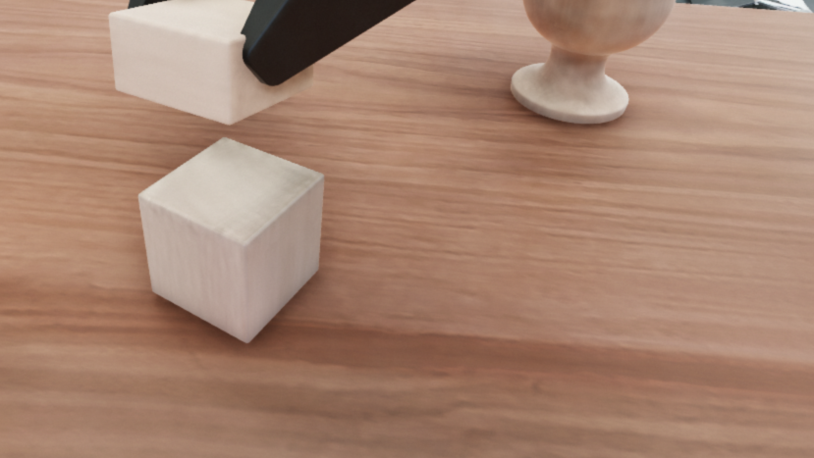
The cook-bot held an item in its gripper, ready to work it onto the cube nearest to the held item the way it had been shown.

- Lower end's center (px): [217, 89]
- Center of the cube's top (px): [233, 183]
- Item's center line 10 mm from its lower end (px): [216, 40]
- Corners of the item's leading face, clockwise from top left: [113, 91], [207, 59], [314, 87], [229, 127]
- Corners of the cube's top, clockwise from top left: [135, 192], [225, 133], [326, 173], [244, 244]
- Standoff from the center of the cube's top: 19 mm
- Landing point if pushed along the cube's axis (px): [222, 167]
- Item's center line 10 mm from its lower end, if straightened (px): [214, 43]
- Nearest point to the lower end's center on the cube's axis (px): [229, 103]
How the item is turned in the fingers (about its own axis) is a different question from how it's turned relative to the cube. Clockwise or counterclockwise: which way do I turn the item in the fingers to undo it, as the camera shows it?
clockwise
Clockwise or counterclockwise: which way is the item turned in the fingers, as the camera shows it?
counterclockwise
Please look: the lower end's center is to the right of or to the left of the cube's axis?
Left
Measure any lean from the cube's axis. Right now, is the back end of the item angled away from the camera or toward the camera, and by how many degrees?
Away from the camera, 8 degrees
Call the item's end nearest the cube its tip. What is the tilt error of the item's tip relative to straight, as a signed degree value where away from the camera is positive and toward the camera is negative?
-8°
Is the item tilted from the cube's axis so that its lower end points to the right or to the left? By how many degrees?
2° left
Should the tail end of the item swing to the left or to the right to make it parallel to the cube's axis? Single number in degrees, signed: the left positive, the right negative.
2
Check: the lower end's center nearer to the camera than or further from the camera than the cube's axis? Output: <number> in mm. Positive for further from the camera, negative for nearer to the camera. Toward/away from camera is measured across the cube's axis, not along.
6
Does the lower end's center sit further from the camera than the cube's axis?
Yes
